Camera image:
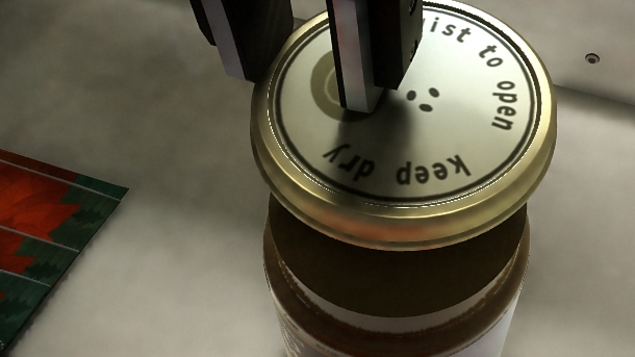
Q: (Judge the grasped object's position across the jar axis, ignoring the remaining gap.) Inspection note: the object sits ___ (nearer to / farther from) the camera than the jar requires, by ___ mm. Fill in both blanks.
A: Farther from, 8 mm
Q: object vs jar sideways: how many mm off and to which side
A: 1 mm, right
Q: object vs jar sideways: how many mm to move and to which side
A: 1 mm, left
